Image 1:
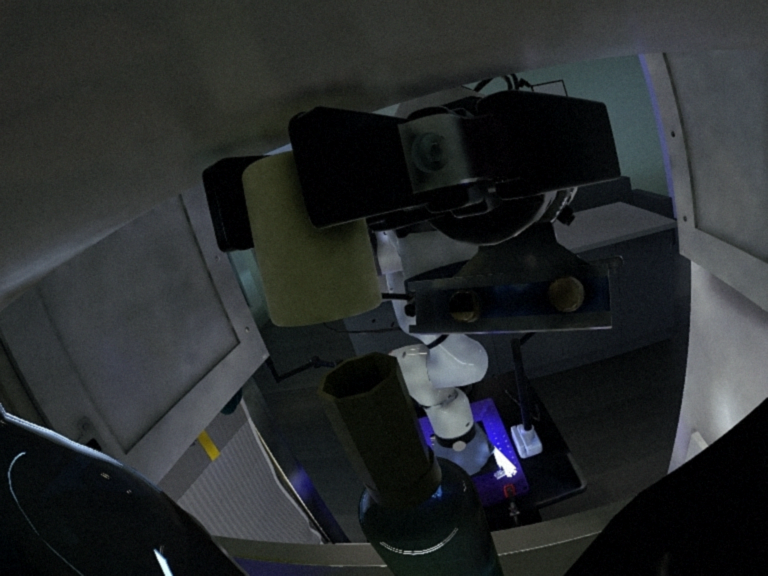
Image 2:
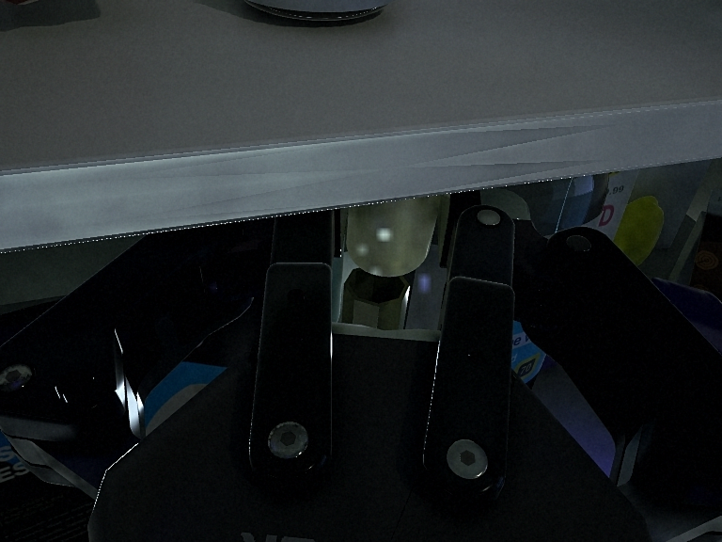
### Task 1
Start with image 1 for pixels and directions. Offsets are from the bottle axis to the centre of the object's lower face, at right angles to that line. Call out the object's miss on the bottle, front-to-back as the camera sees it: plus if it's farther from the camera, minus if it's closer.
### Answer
+1.6 mm
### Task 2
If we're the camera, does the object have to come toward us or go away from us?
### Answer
toward us
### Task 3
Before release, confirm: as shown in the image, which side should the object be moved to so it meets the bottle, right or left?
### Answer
Right
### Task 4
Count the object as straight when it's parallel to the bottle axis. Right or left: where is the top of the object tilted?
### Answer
right
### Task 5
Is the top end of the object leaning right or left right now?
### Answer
Right
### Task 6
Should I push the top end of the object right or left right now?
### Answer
Left
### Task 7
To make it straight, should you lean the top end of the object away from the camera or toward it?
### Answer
toward
